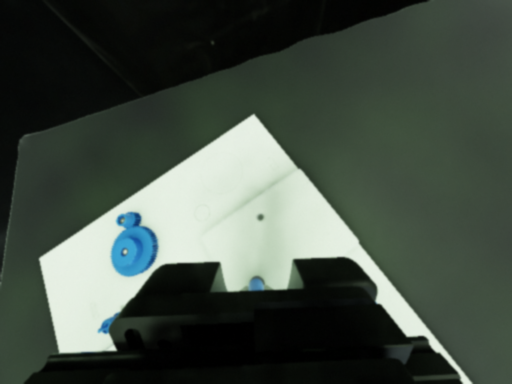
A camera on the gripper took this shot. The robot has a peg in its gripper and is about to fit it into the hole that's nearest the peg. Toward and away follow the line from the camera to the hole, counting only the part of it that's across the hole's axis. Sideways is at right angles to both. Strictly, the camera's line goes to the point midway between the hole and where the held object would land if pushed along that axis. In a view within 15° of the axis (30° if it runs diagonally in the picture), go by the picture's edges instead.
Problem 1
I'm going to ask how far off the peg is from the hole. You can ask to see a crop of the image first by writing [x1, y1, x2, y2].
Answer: [200, 230, 300, 330]
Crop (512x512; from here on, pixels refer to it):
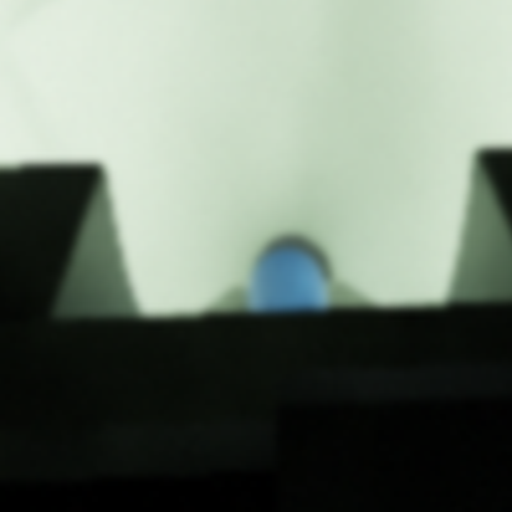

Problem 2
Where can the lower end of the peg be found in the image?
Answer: (286, 287)

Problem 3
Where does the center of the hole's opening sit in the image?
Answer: (292, 277)

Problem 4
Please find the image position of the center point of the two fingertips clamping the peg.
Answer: (284, 306)

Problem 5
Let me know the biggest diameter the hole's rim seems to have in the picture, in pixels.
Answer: 87

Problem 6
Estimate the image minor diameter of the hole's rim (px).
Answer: 76

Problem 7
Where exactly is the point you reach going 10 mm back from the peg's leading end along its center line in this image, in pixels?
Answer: (287, 307)

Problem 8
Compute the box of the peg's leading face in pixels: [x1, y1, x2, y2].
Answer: [248, 245, 325, 330]

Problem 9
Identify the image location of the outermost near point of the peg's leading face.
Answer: (300, 248)

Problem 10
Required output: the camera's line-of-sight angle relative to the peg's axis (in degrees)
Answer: 19

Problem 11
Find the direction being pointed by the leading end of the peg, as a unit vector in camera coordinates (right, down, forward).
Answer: [-0.01, 0.22, 0.98]

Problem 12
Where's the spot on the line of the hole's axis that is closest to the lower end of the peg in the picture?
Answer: (289, 286)

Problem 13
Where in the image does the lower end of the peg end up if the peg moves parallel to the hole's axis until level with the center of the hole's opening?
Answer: (289, 279)
